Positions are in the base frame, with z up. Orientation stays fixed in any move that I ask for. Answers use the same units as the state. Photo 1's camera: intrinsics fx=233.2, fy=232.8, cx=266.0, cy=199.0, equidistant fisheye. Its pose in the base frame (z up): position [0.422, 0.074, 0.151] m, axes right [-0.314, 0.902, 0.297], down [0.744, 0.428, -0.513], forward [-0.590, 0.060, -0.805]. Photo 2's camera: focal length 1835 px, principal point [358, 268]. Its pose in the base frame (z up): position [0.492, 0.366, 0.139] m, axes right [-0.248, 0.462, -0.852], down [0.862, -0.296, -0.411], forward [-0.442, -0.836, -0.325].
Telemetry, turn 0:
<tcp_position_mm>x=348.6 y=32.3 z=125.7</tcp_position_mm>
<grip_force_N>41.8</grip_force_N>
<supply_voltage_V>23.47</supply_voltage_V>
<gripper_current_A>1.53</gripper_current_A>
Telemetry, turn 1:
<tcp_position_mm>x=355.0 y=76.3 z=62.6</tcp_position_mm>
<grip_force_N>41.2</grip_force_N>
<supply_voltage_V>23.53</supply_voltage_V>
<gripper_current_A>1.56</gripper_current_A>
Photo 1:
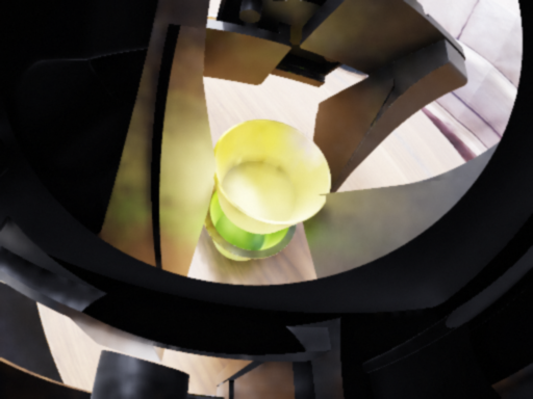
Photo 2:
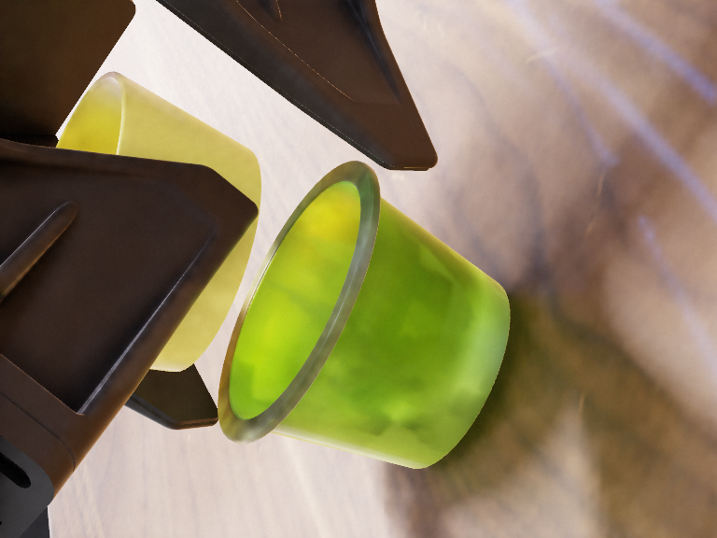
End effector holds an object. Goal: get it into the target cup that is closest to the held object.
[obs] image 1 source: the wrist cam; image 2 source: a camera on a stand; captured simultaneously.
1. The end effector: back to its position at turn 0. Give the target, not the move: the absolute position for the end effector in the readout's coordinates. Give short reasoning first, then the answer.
Now at x=355.0 y=76.3 z=62.6
Move by x=-6.4 y=-44.0 z=63.1
x: 355.0 - 6.4 = 348.6
y: 76.3 - 44.0 = 32.3
z: 62.6 + 63.1 = 125.7
Final answer: x=348.6 y=32.3 z=125.7
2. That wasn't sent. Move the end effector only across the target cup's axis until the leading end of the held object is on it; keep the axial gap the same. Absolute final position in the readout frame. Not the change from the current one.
x=355.3 y=76.7 z=62.6
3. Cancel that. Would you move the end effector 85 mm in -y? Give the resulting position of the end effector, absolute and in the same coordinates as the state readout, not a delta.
x=355.0 y=-8.7 z=62.6
